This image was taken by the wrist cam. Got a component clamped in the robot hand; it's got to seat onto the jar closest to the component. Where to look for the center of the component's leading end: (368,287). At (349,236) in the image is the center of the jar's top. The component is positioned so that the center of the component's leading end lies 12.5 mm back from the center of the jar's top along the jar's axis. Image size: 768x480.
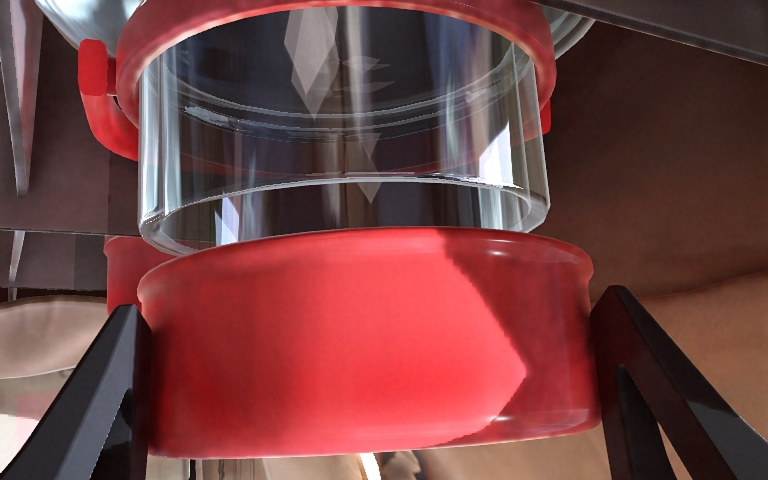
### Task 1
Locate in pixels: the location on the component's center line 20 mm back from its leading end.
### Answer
(372,366)

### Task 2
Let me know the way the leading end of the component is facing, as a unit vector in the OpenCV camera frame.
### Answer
[-0.06, -0.96, 0.26]

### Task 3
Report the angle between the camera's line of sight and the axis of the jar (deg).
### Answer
79

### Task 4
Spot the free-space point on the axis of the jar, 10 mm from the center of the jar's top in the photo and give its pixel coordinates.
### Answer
(351,275)

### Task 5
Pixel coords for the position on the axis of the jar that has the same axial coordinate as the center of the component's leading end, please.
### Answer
(351,285)

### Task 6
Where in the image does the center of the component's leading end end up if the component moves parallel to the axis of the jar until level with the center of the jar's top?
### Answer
(365,239)

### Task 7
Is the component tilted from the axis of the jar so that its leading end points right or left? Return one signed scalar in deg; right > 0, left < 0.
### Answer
0

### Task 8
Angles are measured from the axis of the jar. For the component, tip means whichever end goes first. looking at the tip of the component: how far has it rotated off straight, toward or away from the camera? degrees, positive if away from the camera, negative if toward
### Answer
+4°

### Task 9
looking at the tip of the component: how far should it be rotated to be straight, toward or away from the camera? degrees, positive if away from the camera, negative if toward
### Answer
-4°

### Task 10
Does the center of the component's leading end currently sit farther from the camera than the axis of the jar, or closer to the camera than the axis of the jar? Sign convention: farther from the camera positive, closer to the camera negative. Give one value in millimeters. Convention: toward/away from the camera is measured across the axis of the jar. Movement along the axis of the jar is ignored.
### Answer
5

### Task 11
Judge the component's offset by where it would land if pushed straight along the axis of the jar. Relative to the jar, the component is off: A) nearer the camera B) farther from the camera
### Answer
B

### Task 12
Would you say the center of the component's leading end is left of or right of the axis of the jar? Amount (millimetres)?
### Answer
4 mm right

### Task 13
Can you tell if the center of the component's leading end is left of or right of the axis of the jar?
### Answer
Right
